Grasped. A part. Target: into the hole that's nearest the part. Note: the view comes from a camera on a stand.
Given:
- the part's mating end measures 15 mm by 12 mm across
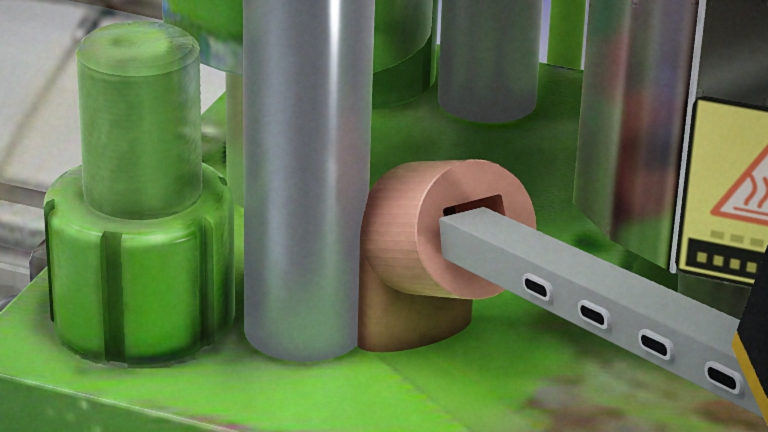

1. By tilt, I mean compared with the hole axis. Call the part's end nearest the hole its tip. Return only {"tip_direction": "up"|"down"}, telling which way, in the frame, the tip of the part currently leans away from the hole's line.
{"tip_direction": "up"}

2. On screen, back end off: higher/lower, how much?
Lower, 13°

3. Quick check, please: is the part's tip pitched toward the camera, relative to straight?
Yes

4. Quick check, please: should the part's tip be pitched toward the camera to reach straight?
No

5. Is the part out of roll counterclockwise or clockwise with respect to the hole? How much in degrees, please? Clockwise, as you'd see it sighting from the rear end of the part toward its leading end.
0 deg

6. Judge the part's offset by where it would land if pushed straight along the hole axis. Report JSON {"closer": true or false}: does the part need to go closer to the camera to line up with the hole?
{"closer": false}

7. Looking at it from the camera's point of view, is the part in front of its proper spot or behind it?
front
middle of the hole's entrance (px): (477, 229)
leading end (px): (462, 231)
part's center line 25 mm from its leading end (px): (509, 253)
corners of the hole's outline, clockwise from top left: (442, 208), (501, 193), (512, 250), (453, 266)
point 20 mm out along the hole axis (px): (513, 230)
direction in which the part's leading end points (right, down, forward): [-0.47, -0.23, 0.85]
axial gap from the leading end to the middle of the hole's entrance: 2 mm
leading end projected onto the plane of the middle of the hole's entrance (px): (458, 231)
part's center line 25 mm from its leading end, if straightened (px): (508, 233)
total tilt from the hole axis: 13 deg
